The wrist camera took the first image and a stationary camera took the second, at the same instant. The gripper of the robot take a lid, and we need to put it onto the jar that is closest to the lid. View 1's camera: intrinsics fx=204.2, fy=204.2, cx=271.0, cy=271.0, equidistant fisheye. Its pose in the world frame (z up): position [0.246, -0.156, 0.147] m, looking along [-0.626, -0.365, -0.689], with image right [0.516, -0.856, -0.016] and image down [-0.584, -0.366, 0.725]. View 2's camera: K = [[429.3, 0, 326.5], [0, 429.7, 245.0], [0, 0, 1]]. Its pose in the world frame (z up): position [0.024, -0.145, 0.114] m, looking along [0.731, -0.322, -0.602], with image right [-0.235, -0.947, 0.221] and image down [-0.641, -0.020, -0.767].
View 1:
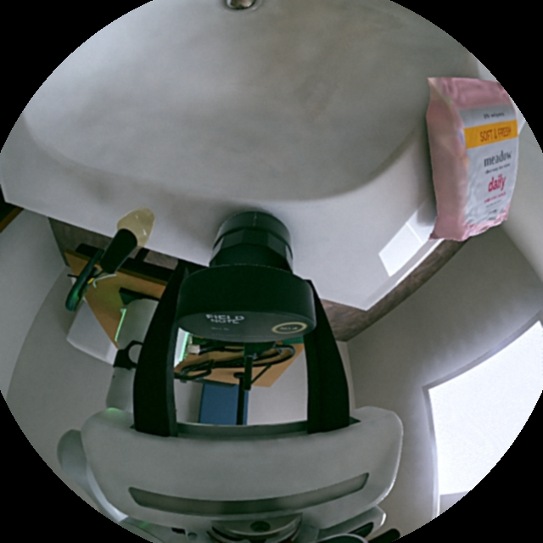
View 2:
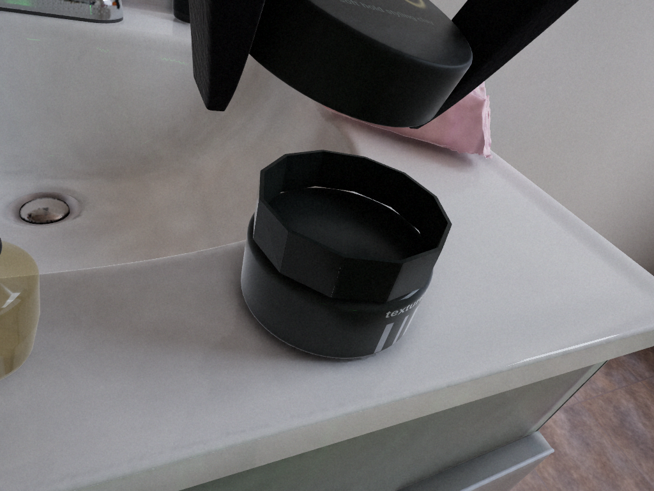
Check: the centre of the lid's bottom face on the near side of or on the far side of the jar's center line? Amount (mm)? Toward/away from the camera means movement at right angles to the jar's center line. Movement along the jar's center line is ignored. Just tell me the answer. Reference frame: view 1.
25.3 mm to the near side

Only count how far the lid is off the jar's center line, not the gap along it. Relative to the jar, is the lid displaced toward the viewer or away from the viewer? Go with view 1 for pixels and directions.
Toward the viewer

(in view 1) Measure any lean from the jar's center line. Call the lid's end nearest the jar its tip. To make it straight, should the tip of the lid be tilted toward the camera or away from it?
The tip should be tilted 14° away from the camera.

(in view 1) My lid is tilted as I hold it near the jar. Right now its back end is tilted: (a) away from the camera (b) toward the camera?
a
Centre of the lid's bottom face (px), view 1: (245, 297)
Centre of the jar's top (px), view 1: (249, 276)
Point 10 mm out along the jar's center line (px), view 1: (248, 286)
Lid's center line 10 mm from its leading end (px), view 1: (245, 314)
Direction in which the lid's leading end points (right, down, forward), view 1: [-0.03, -0.88, 0.48]
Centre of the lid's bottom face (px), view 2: (335, 51)
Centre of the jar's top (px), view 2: (356, 197)
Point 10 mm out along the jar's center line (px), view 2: (364, 170)
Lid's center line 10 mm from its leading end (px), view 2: (350, 20)
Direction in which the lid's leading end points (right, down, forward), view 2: [-0.42, 0.61, 0.67]
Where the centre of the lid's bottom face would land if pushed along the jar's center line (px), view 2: (311, 160)
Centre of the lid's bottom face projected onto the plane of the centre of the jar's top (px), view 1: (251, 252)

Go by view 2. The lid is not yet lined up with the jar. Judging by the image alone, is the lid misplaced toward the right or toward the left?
Toward the left

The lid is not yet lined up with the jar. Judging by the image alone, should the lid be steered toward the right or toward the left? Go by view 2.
Toward the right
